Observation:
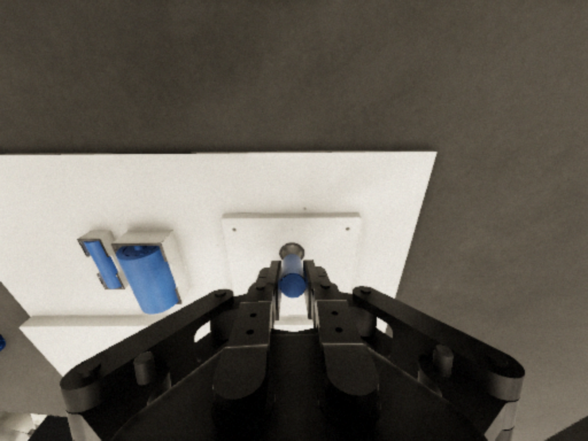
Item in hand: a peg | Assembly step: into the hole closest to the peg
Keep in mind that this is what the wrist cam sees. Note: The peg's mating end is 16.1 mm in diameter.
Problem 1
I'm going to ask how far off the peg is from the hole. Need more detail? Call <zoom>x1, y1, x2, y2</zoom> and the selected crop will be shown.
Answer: <zoom>240, 210, 370, 340</zoom>
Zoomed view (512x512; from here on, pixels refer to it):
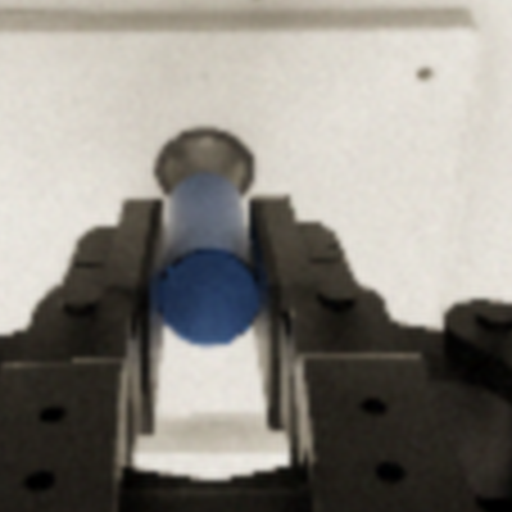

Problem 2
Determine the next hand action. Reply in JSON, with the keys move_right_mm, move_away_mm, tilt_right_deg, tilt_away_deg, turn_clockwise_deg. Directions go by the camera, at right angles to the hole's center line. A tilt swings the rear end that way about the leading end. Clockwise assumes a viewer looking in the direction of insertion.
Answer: {"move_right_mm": -0.2, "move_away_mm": -5.7, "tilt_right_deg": 0, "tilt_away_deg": 23, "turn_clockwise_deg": 0}
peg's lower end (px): x=205, y=207
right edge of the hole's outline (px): x=244, y=170
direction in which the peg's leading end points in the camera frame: [-0.01, -0.09, 1.00]
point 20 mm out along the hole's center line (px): x=204, y=232
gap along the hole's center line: 5.5 mm
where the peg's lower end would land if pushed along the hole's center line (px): x=205, y=191
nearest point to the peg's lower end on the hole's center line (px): x=204, y=186
